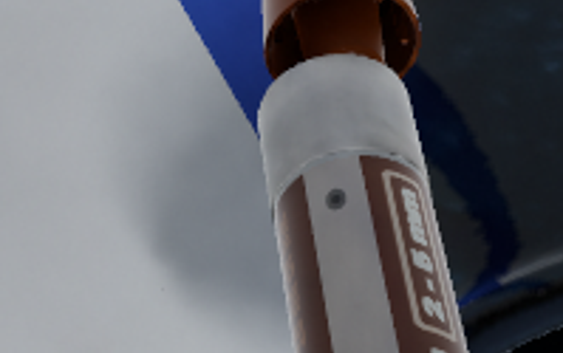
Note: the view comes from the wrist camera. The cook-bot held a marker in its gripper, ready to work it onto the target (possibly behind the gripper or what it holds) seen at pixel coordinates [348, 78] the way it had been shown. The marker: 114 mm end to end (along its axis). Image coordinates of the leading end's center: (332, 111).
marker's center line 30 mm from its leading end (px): (369, 297)
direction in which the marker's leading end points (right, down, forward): [-0.04, -0.72, 0.70]
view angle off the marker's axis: 42°
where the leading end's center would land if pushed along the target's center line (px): (332, 108)

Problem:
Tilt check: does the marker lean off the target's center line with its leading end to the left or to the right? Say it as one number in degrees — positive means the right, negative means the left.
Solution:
0

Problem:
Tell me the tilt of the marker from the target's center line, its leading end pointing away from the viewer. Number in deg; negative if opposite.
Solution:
+1

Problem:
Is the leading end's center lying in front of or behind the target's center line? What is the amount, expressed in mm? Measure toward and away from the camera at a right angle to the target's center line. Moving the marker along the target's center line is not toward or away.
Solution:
behind, 4.2 mm
